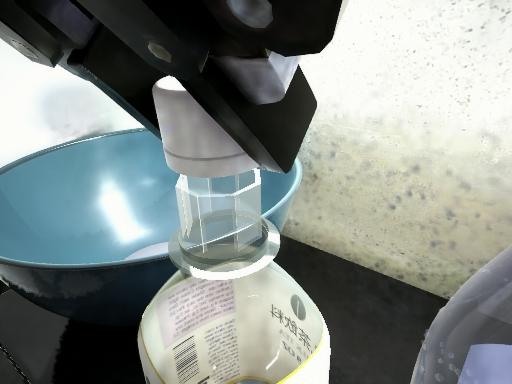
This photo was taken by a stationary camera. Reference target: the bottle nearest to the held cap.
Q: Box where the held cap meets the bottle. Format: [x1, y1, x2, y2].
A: [140, 90, 300, 250]
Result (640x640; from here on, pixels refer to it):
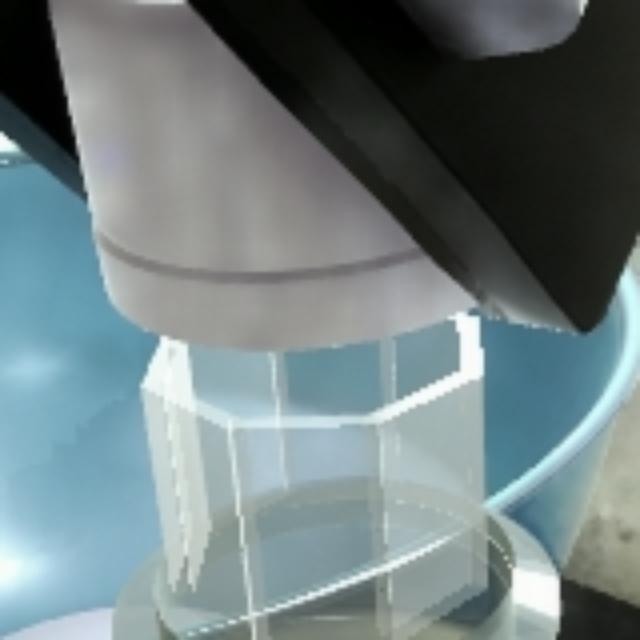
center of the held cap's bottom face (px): (327, 250)
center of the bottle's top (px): (316, 350)
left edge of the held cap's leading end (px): (107, 278)
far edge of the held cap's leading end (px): (319, 176)
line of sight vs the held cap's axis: 67°
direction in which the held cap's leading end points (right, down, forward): [0.08, 0.86, 0.50]
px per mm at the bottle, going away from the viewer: 5.9
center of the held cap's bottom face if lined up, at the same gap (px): (309, 260)
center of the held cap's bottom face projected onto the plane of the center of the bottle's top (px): (333, 340)

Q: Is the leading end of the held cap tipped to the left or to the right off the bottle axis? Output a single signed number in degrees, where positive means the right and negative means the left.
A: 4

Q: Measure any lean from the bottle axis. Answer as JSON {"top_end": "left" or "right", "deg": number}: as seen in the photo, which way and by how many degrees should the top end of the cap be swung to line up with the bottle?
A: {"top_end": "right", "deg": 4}

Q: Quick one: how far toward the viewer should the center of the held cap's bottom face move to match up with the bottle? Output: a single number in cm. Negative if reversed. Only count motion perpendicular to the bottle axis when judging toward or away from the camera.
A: 0.2

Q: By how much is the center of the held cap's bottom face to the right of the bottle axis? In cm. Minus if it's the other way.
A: 0.1

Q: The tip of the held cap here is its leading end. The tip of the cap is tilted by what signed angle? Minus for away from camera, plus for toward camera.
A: -3°
